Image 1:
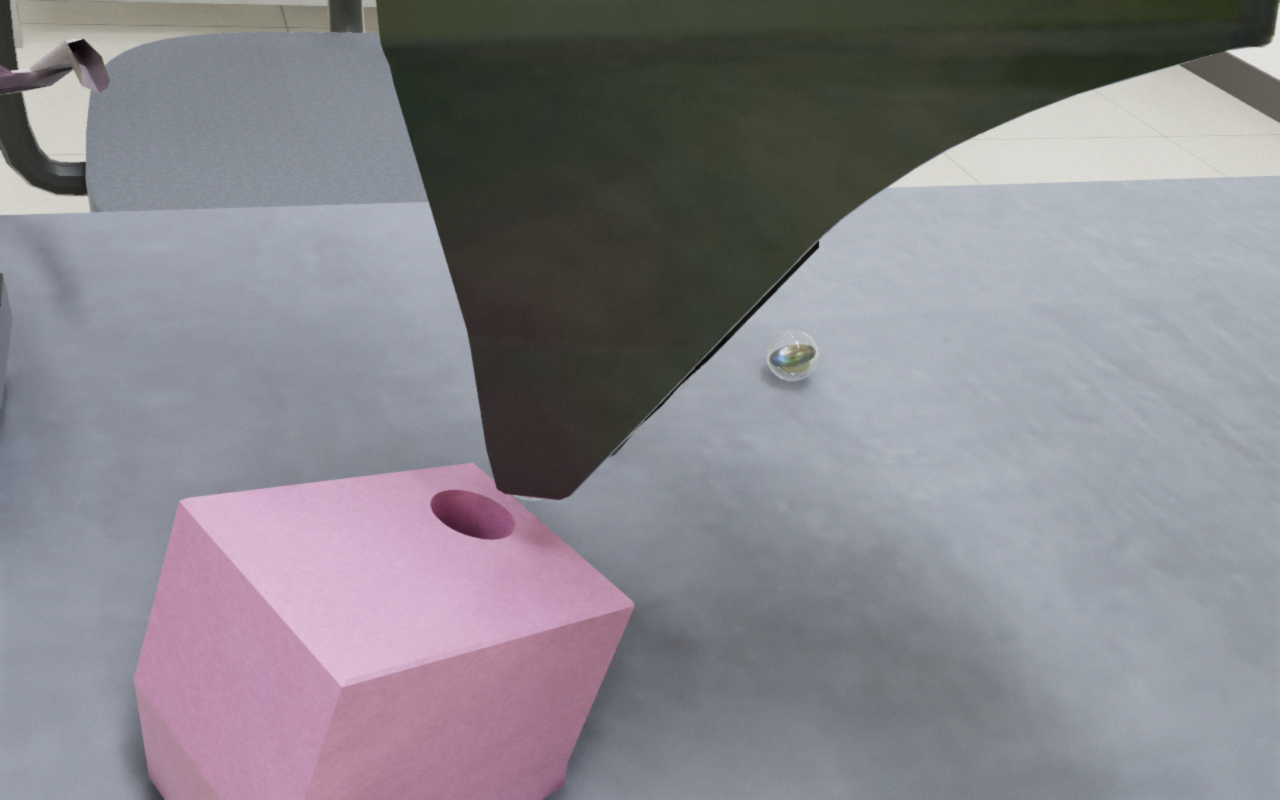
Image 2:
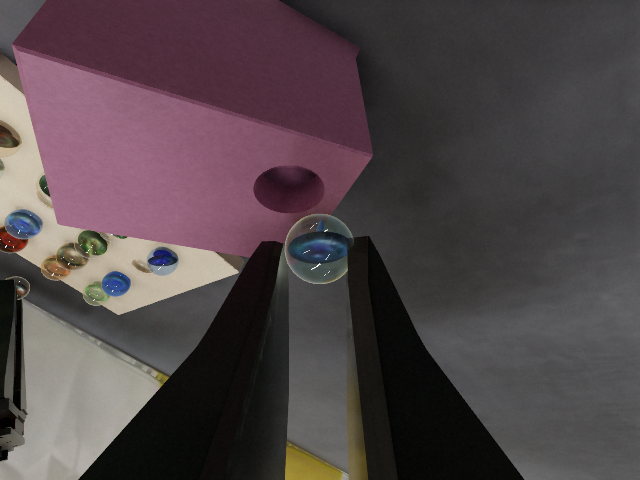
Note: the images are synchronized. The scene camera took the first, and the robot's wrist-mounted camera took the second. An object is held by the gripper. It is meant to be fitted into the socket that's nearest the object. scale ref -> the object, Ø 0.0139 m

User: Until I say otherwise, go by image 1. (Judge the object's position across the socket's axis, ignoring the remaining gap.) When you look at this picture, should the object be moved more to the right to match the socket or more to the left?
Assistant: left
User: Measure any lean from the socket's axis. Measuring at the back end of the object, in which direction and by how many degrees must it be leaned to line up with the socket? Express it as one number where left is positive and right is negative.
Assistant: +2°
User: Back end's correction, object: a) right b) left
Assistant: b
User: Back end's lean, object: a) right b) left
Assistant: a
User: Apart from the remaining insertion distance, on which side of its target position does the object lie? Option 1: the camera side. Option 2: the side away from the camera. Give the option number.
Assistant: 2
